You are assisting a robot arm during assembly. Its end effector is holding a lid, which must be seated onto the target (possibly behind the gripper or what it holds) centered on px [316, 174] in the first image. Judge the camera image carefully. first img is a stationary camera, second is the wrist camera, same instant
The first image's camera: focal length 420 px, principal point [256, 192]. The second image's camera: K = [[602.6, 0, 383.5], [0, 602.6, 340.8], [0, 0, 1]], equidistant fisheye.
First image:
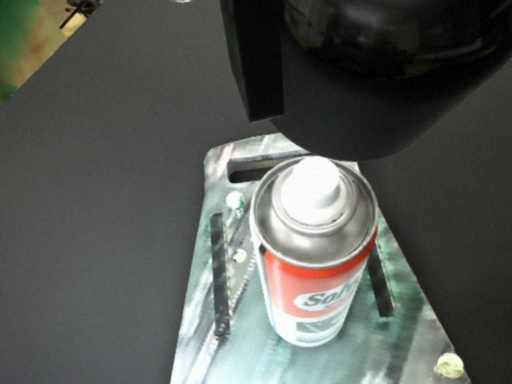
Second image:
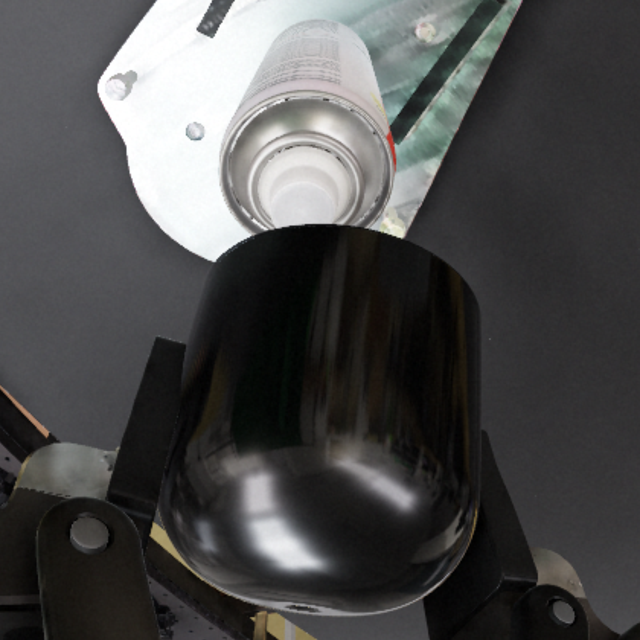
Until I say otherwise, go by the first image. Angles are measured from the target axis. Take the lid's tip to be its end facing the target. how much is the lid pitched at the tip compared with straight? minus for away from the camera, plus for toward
-18°
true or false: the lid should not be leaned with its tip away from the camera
true
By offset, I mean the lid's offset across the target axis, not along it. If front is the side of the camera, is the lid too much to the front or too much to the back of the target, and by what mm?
Too much to the back, 5.8 mm.
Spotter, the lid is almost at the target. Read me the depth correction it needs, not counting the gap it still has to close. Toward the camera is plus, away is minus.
+5.8 mm
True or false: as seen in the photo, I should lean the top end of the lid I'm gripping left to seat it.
True
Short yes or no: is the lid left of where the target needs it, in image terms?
No
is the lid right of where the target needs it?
yes
